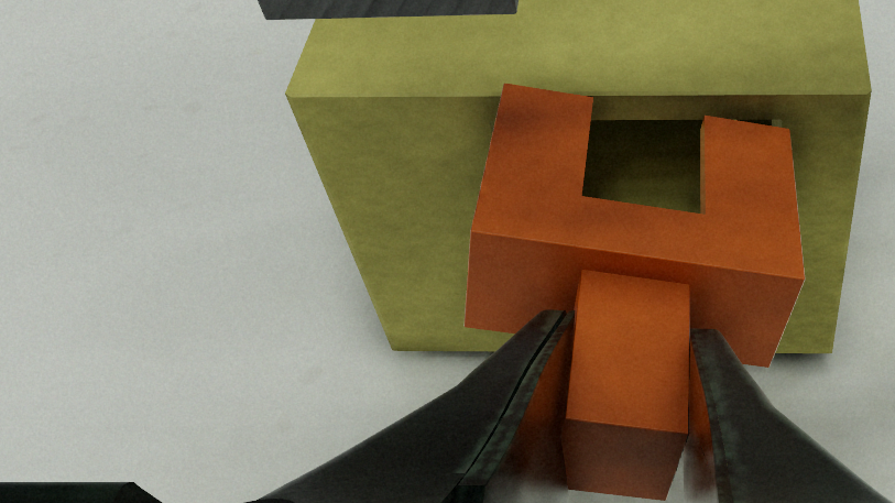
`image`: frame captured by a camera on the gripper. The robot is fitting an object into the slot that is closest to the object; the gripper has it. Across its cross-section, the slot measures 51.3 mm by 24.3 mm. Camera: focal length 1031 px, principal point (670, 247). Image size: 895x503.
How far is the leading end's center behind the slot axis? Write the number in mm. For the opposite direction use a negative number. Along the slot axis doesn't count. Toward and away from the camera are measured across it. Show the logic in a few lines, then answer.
Leading end at (639, 153), slot at (638, 169)
Gap along the axis ≈ 6.0 mm
Pushed straight in, it lands at (640, 129)
Its miss has a component of 39.6 px toward the viewer
Scale that way ≈ 4.0 px/mm
Offset = 39.6 / 4.0 = 9.9 mm
=> -9.9
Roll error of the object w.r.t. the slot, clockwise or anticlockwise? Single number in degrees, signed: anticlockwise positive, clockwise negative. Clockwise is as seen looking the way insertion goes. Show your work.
Across its leading end, its midline runs from (499, 131) to (774, 174)
Matched to the slot, that would run from (500, 155) to (778, 151)
So it's rolled about 12° clockwise
=> -12
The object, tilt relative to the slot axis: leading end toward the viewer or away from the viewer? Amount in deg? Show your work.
Leading end at (639, 153)
50 mm back along its center line: (624, 385)
If it were straight, that would be at (621, 402)
The difference has a component of 16.5 px toward the viewer
At about 3.86 px/mm, that's 16.5 / 3.86 = 4.3 mm
Its back end leans asin(4.3 / 50) = 5° that way, so its leading end points away from the viewer
=> away, 5°
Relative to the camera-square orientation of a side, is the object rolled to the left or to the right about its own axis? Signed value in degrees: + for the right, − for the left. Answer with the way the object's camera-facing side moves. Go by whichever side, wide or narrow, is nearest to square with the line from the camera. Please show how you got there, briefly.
Across its leading end, its midline runs from (499, 131) to (774, 174)
Square to the camera, that would run from (499, 144) to (777, 162)
So it's rolled about 7° to the right
=> +7
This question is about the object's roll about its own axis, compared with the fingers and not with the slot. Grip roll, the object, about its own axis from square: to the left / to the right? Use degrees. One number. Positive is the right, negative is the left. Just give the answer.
+10
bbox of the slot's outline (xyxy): [488, 119, 782, 213]
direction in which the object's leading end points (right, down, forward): [0.02, -0.70, 0.71]
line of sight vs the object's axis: 40°
